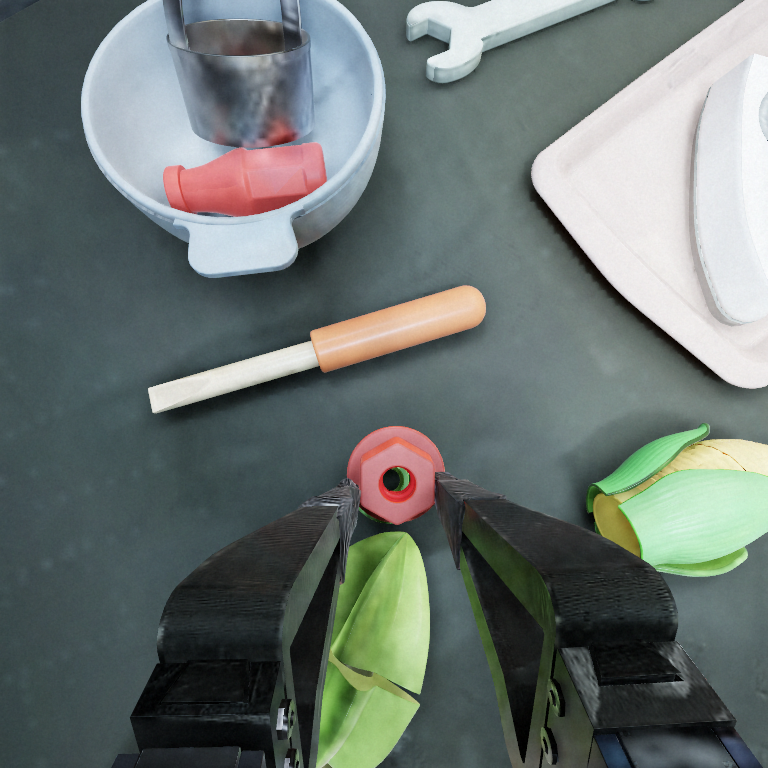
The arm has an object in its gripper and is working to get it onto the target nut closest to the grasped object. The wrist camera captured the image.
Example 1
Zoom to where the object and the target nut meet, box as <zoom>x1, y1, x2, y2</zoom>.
<zoom>300, 390, 490, 580</zoom>
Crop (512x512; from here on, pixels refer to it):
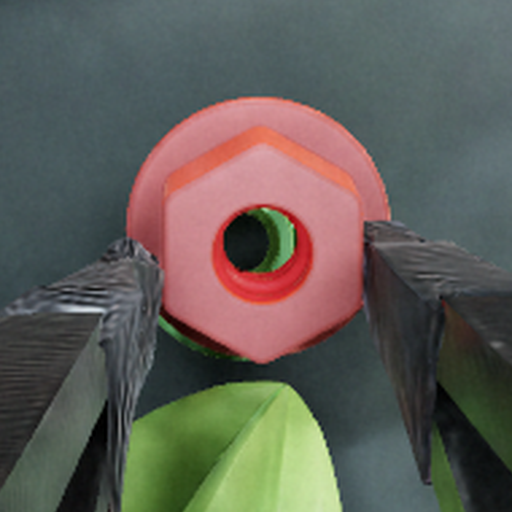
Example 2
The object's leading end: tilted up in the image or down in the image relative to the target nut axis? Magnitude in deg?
up, 16°
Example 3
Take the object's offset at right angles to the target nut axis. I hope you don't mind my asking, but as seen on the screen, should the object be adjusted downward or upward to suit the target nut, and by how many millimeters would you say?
Downward, 2 mm
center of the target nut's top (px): (239, 243)
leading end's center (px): (258, 225)
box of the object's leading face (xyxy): [127, 96, 387, 352]
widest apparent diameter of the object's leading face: 262 px
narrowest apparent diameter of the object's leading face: 256 px
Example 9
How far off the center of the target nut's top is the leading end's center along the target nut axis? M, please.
Unclear when looking along the axis: about 0.014 to 0.033 m. A side view would settle it.
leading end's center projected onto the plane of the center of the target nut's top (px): (255, 227)
